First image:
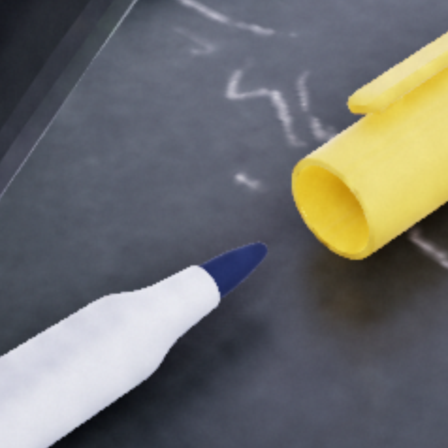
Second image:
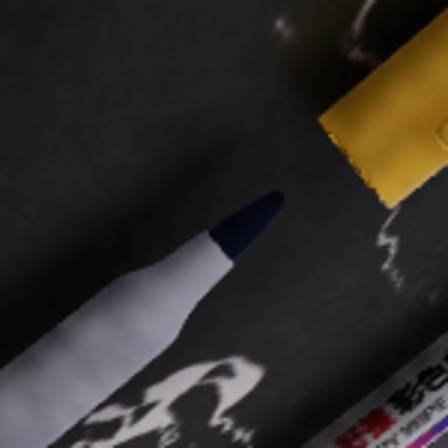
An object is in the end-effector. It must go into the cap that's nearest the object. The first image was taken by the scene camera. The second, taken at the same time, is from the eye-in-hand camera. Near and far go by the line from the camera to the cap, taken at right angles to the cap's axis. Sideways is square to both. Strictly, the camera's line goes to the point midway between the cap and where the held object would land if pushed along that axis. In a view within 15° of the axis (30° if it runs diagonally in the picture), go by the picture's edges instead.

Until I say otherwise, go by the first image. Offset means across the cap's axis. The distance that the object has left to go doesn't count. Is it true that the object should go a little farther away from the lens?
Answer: No
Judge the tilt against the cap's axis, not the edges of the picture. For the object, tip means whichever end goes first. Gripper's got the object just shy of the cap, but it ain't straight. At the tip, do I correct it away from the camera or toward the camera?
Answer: Toward
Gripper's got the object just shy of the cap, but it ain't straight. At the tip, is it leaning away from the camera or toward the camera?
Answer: Away
